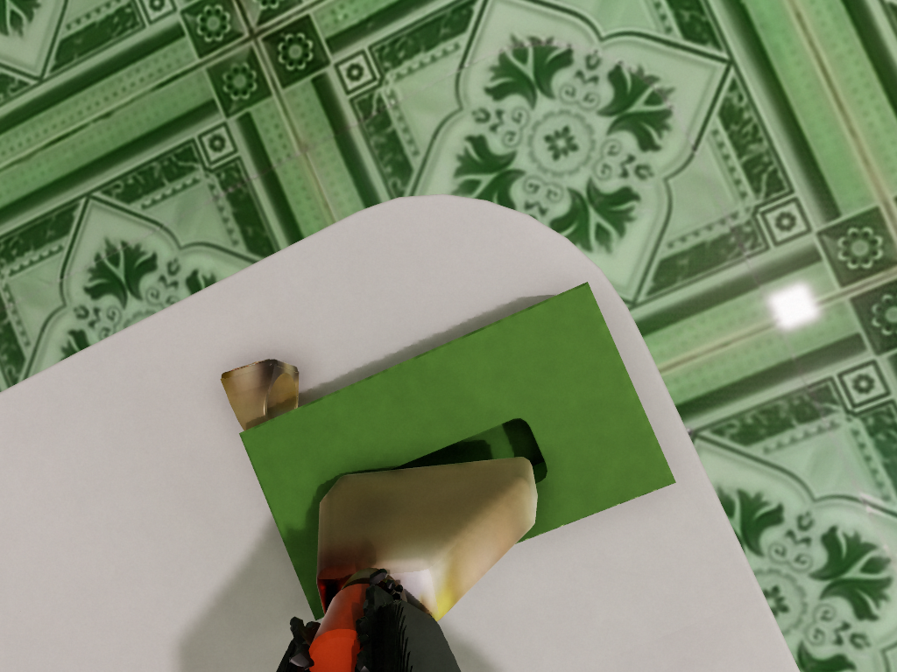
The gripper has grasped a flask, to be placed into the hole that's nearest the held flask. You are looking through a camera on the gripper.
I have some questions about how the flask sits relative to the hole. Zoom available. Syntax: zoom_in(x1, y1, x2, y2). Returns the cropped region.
zoom_in(240, 262, 650, 672)
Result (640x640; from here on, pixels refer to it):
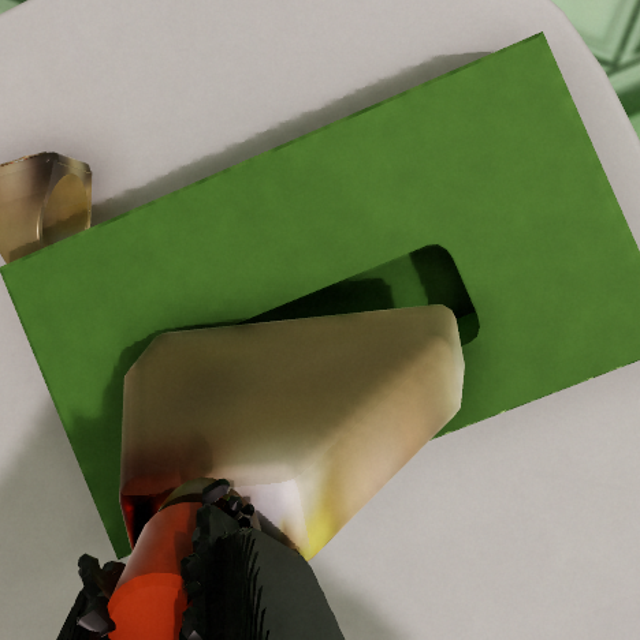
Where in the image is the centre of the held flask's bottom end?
(307,350)
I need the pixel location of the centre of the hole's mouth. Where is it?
(309,350)
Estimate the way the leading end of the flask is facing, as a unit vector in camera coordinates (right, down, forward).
[0.22, -0.22, 0.95]
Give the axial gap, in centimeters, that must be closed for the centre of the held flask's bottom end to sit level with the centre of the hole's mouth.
0.29 cm
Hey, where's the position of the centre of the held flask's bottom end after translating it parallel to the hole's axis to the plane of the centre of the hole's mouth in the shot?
(310,346)
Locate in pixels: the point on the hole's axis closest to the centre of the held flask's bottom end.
(305,355)
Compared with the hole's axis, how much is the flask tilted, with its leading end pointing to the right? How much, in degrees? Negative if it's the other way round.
+3
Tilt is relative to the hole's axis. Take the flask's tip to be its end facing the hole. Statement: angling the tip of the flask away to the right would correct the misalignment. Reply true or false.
false
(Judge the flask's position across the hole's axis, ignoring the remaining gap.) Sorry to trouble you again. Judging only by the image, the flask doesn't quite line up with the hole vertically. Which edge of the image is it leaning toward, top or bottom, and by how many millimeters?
Top, 0.6 mm
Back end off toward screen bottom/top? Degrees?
Toward screen bottom, 12°
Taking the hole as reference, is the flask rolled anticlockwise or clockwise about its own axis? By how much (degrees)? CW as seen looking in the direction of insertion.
14 degrees clockwise
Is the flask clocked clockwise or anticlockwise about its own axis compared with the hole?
Clockwise
